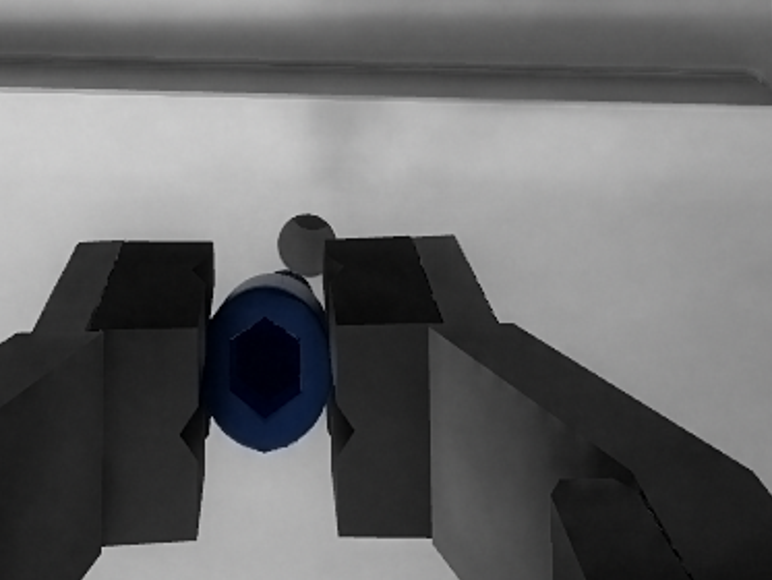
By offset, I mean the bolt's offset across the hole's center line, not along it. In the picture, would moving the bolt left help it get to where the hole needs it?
No
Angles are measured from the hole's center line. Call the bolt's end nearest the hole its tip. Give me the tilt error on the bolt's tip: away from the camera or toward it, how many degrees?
Away from the camera, 21°
